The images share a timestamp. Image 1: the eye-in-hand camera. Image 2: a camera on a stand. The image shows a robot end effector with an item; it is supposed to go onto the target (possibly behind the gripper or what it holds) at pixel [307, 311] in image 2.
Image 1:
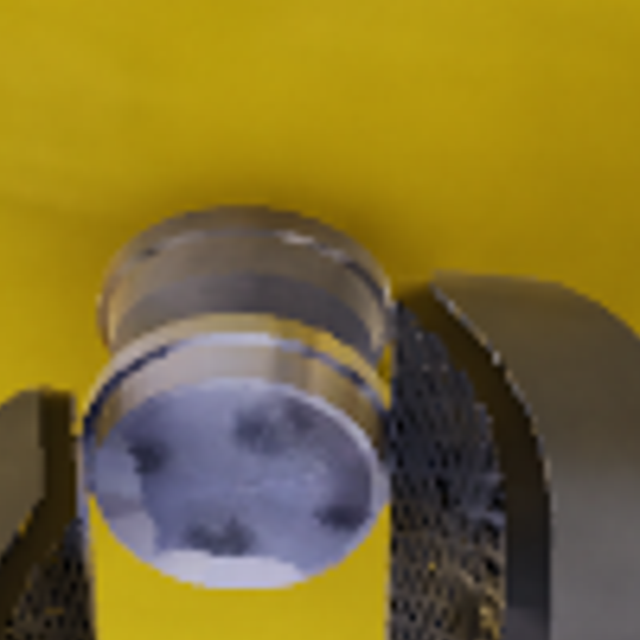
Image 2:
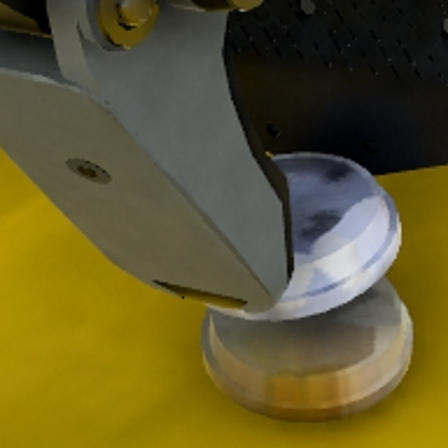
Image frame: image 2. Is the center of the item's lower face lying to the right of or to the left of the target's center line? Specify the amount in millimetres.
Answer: 1 mm left

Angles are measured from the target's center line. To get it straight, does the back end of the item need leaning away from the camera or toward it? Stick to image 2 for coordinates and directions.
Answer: Toward the camera

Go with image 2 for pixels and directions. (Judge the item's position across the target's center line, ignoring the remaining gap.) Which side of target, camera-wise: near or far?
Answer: Far.

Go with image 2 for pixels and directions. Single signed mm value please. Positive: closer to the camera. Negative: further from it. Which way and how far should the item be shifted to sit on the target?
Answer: 1

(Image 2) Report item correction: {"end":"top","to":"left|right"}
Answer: {"end":"top","to":"right"}

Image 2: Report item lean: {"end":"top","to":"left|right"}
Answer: {"end":"top","to":"left"}
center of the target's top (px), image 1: [243, 358]
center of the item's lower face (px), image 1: [240, 433]
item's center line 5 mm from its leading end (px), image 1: [238, 475]
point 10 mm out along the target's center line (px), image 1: [241, 455]
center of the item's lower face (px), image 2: [294, 253]
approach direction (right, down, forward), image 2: [-0.12, 0.69, 0.71]
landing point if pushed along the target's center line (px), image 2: [295, 306]
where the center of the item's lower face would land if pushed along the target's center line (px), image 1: [242, 346]

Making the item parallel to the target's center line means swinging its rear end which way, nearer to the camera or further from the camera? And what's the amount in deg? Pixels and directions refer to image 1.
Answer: 12 deg further

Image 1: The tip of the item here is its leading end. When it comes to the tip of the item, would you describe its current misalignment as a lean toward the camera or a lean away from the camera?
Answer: Away
